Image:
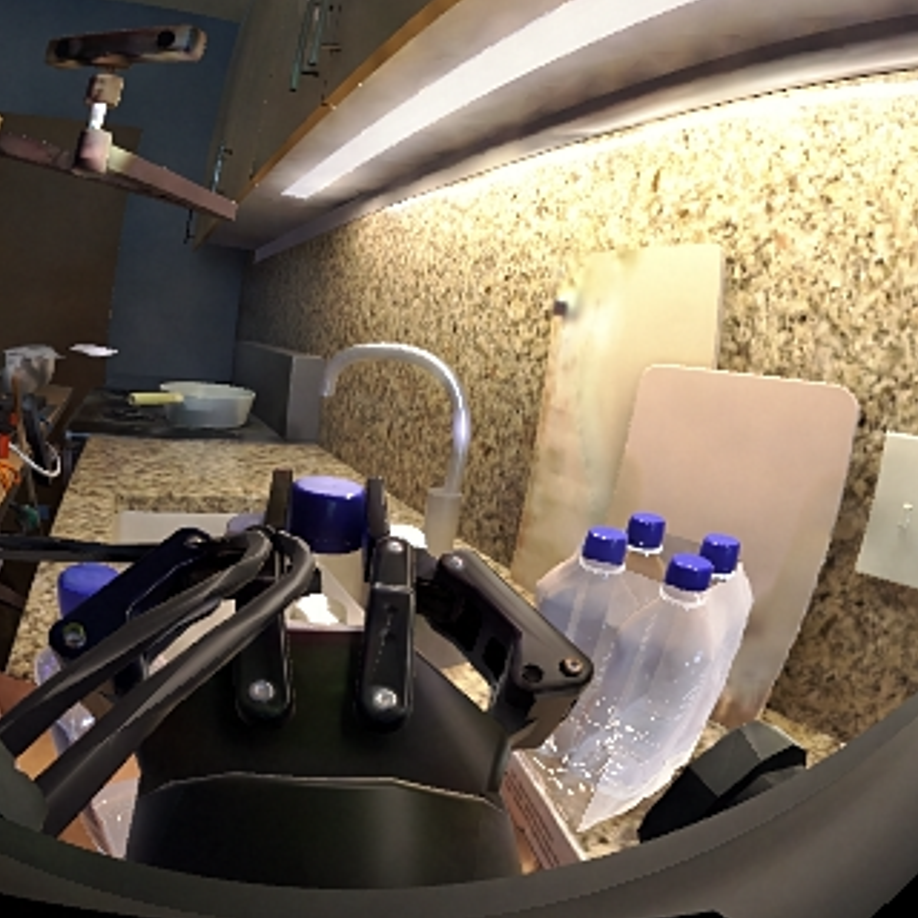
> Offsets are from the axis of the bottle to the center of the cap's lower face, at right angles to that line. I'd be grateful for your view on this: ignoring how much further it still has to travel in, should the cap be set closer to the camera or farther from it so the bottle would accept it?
farther
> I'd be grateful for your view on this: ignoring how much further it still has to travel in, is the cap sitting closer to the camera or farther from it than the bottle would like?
closer
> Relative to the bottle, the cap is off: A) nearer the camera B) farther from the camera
A
